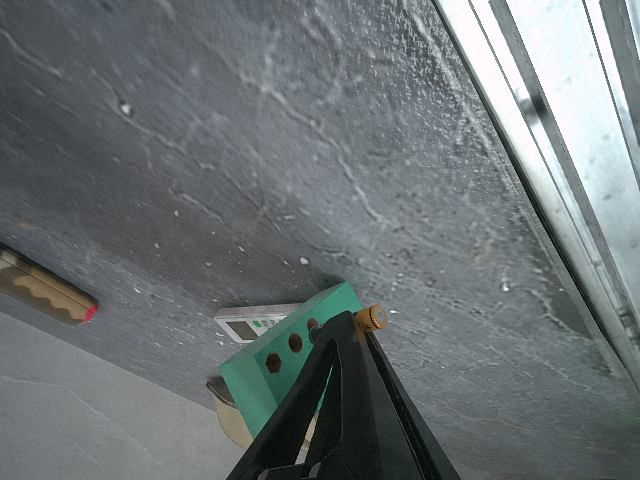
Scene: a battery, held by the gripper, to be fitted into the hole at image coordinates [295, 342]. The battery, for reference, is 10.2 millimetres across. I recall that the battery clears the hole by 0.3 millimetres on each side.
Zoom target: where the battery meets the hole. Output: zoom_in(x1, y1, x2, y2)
zoom_in(250, 280, 350, 380)
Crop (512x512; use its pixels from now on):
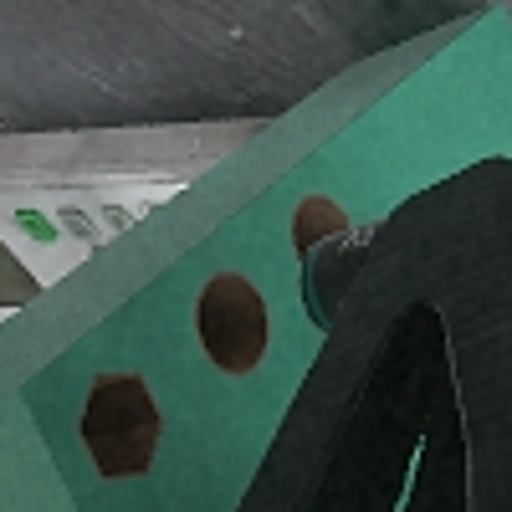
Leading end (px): (332, 289)
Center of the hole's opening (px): (233, 322)
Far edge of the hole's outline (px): (264, 312)
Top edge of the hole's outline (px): (222, 275)
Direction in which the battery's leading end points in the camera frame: [-0.67, 0.43, 0.61]
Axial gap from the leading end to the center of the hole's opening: 22.8 mm
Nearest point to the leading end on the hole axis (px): (375, 279)
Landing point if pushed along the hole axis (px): (188, 333)
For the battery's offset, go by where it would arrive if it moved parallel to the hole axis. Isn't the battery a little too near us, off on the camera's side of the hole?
Yes
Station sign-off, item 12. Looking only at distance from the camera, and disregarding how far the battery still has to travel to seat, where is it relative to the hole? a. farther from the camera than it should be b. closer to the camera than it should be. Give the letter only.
b
